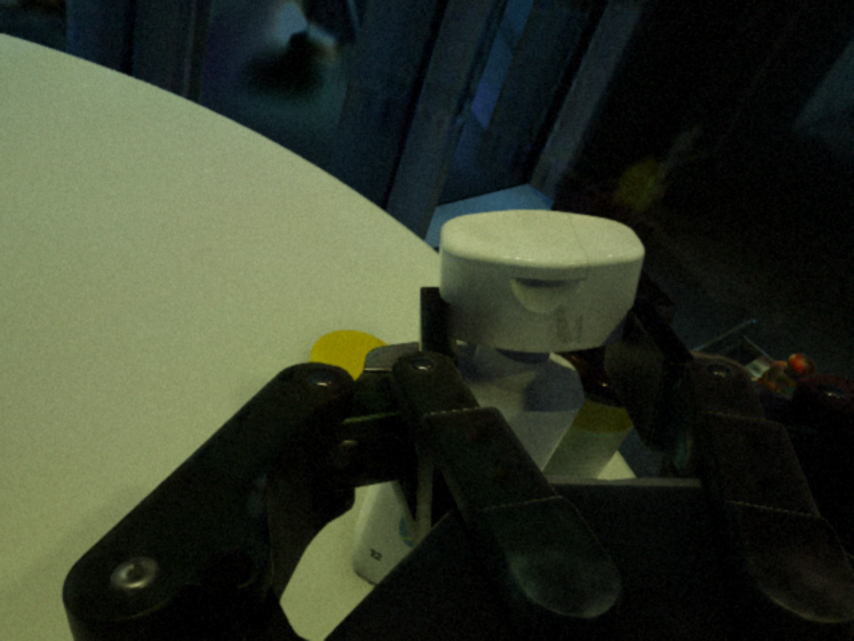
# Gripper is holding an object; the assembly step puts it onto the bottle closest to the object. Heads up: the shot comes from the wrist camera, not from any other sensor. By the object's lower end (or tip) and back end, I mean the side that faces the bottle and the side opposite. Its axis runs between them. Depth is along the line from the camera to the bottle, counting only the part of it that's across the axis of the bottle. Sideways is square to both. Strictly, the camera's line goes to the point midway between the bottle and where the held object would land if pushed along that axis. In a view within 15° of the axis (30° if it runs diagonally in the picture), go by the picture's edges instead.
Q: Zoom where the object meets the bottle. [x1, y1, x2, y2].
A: [380, 170, 660, 450]
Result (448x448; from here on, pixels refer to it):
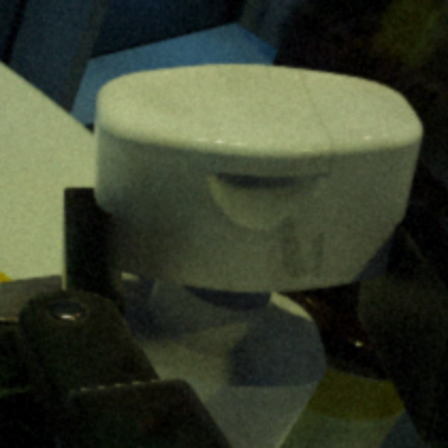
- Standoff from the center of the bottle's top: 9 mm
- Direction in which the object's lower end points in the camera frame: [-0.03, 0.85, 0.52]
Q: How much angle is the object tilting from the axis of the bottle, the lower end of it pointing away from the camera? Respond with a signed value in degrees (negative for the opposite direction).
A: 0
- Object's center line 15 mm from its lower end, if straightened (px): (278, 161)
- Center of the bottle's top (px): (220, 271)
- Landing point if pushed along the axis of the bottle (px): (219, 282)
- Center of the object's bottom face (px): (240, 239)
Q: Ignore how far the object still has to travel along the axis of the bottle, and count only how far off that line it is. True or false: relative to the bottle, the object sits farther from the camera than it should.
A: False
